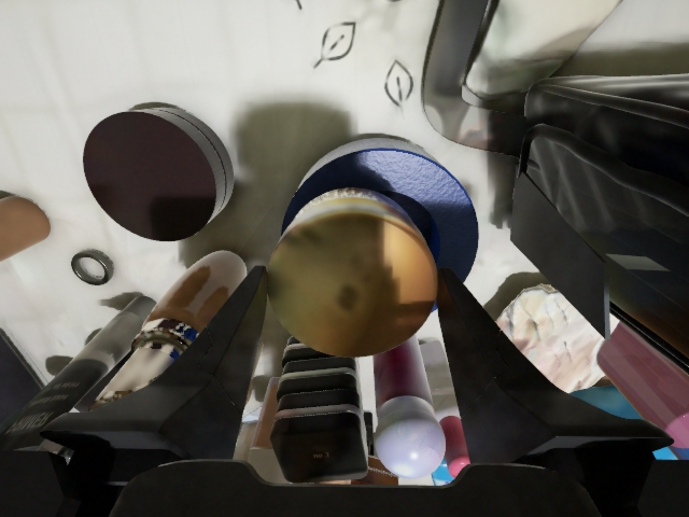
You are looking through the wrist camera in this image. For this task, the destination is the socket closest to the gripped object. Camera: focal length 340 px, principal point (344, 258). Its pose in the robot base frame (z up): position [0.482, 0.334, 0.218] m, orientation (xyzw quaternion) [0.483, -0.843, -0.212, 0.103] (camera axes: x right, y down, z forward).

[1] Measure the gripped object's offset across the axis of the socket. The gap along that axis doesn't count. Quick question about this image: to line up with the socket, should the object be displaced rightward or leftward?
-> It should be displaced rightward.
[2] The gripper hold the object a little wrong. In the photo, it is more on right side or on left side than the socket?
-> Left side
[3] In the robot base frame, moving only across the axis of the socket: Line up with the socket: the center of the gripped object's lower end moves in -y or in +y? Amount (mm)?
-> 8.1 mm -y
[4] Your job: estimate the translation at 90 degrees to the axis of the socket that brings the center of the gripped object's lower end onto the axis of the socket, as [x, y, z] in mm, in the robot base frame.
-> [-16.4, -8.1, 0.0]
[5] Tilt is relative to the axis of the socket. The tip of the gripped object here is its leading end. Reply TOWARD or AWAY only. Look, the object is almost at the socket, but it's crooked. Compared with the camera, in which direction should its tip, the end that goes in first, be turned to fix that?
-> TOWARD
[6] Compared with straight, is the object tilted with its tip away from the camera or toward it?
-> It's tilted with its tip away from the camera.
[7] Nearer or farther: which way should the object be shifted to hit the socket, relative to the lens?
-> Farther
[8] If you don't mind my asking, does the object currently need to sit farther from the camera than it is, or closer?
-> farther
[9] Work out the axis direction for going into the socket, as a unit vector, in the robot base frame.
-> [0.00, 0.00, -1.00]
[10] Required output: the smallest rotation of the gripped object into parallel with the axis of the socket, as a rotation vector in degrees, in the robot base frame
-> [-1, -1, 0]
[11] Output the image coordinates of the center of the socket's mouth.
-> (378, 250)
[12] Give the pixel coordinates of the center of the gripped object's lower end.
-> (352, 253)
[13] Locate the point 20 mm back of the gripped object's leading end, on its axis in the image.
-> (351, 271)
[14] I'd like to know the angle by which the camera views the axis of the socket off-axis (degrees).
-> 26
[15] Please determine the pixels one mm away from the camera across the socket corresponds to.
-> 1.5
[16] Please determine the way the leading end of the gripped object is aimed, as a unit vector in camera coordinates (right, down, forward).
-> [0.02, -0.43, 0.90]
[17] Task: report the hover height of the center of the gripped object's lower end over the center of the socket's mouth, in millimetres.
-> 24.8
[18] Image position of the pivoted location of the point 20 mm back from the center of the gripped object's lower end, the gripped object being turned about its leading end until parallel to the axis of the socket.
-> (351, 272)
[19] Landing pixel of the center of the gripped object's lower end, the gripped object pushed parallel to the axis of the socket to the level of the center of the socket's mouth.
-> (352, 234)
